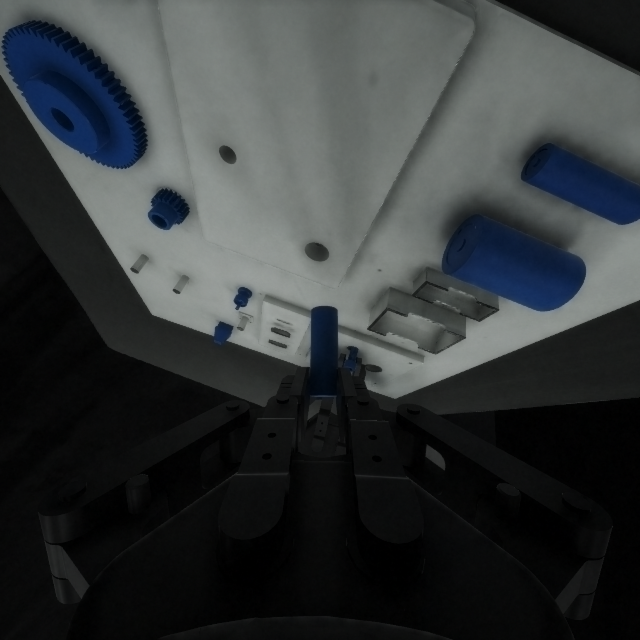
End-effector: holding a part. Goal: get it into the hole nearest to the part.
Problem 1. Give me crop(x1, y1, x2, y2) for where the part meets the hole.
crop(250, 180, 470, 400)
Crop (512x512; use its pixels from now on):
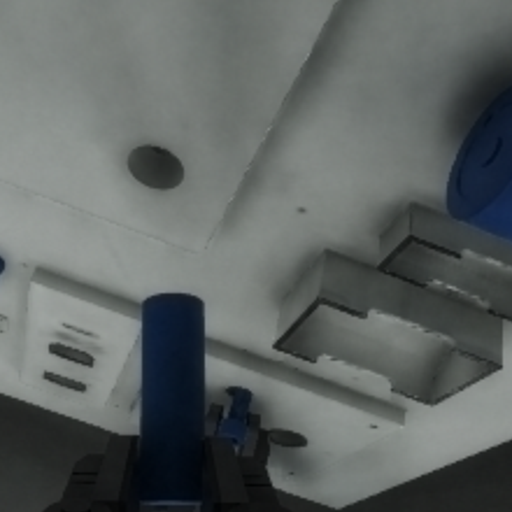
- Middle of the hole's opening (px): (155, 168)
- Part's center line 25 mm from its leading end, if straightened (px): (147, 387)
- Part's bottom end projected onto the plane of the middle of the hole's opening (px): (207, 191)

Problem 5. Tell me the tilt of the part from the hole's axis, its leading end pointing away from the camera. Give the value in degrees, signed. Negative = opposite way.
-11

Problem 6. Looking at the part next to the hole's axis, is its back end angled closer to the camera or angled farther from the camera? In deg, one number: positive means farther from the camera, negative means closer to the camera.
11
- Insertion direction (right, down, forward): [0.26, -0.83, 0.49]
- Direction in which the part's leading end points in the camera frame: [0.01, -0.96, 0.28]
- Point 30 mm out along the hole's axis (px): (125, 250)

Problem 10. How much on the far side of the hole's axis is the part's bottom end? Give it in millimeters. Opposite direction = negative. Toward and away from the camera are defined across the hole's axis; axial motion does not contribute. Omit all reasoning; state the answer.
1.9

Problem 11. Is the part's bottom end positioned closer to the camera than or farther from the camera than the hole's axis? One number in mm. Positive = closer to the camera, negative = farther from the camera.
-1.9
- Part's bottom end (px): (173, 302)

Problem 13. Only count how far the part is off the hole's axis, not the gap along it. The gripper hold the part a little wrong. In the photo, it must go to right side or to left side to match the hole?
Left side
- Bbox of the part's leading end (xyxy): [142, 291, 204, 311]
